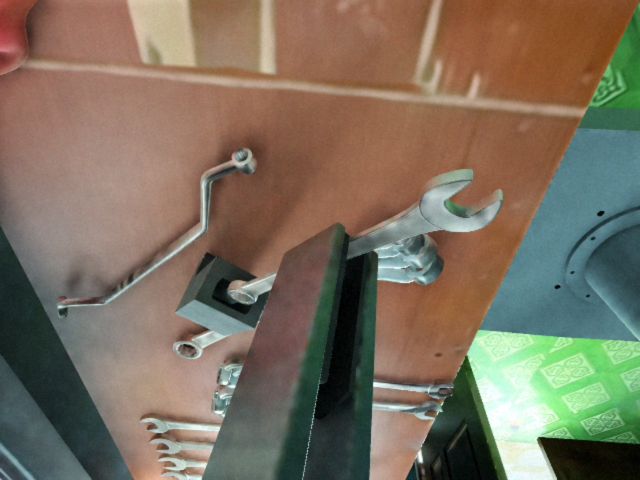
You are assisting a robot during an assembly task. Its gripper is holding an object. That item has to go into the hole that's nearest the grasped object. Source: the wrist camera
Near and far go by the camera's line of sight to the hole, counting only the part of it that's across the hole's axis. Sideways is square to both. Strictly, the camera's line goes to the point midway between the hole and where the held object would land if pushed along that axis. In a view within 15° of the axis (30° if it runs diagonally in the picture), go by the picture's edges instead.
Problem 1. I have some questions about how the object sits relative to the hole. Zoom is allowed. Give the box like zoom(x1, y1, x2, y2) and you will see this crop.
zoom(180, 240, 280, 340)
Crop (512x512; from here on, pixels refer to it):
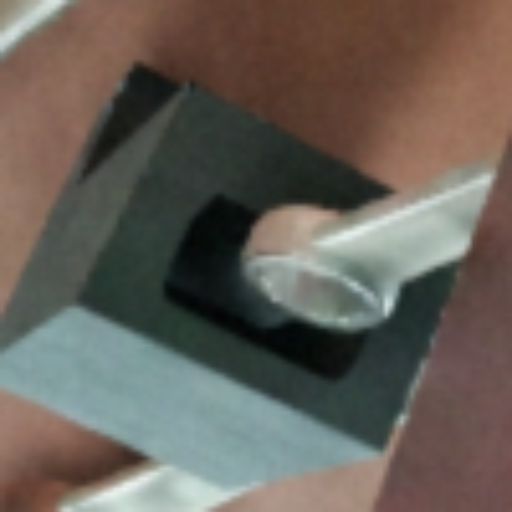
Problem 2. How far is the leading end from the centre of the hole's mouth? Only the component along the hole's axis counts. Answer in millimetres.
1.5 mm
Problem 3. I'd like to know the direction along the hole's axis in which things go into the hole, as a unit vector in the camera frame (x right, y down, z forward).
[-0.49, 0.28, 0.83]
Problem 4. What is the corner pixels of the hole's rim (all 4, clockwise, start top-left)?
[208, 188], [391, 283], [344, 388], [153, 294]
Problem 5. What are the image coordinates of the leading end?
[283, 285]
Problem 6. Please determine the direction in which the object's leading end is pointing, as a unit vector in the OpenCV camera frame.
[-0.66, 0.31, 0.68]
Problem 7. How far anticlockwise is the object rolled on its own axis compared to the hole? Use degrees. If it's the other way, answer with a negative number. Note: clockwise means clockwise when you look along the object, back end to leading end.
+1
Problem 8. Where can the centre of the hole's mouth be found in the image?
[276, 288]
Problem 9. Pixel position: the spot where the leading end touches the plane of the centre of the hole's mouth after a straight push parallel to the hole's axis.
[278, 287]
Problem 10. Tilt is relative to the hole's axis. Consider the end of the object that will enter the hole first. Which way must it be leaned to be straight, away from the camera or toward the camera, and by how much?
Away from the camera, 13°
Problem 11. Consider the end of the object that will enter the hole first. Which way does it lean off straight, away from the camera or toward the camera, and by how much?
Toward the camera, 13°
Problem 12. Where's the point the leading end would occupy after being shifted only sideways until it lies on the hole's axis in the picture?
[280, 286]
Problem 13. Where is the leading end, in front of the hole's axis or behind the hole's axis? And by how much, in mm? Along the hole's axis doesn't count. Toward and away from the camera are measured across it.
0.2 mm behind
